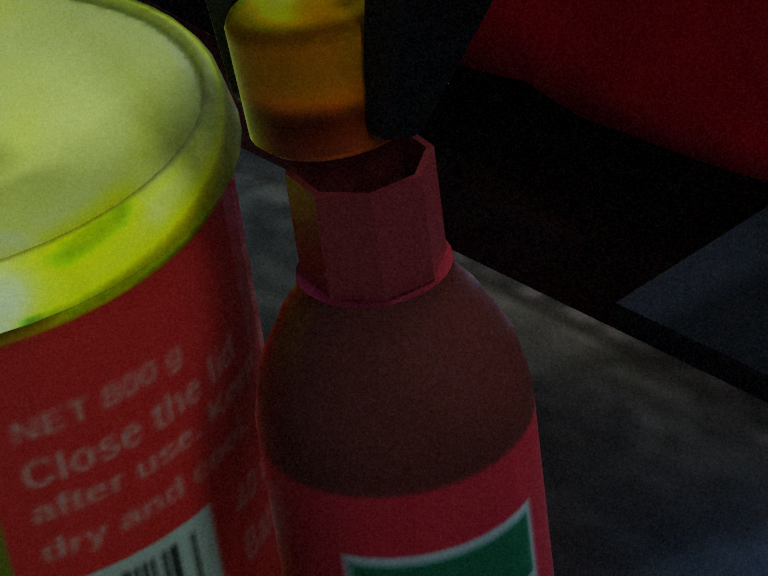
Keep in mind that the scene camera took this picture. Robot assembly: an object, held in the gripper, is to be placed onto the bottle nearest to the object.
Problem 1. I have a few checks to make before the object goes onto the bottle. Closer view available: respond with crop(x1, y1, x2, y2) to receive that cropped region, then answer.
crop(210, 0, 550, 340)
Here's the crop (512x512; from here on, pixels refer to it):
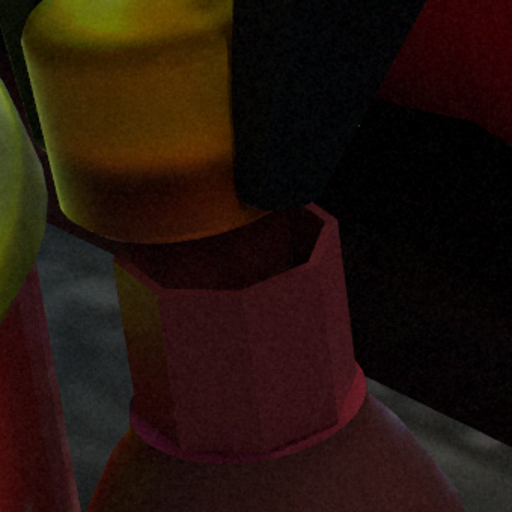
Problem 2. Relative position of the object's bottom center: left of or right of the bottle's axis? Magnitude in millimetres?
Left, 3.2 mm
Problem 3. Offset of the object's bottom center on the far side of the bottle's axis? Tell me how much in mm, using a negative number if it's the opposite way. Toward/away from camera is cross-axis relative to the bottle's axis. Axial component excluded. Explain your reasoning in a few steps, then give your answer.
Bottom at (192, 187), bottle at (225, 239)
Gap along the axis ≈ 2.2 mm
Pushed straight on, it lands at (194, 201)
Its miss has a component of 41.9 px farther from the camera
Scale that way ≈ 3.9 px/mm
Offset = 41.9 / 3.9 = 10.7 mm
So: 10.7
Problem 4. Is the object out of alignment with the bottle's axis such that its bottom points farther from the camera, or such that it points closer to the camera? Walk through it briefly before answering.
Bottom at (192, 187)
20 mm back along its center line: (161, 46)
If it were straight, that would be at (171, 49)
The difference has a component of 4.7 px farther from the camera
At about 3.67 px/mm, that's 4.7 / 3.67 = 1.3 mm
Its back end leans asin(1.3 / 20) = 4° that way, so its bottom points closer to the camera
So: Closer
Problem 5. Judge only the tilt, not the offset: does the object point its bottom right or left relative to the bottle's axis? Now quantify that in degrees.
Right, 4°
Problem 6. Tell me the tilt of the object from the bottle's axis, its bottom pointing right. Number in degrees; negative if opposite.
4
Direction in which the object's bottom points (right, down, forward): [0.19, 0.86, 0.48]
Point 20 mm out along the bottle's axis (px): (205, 101)
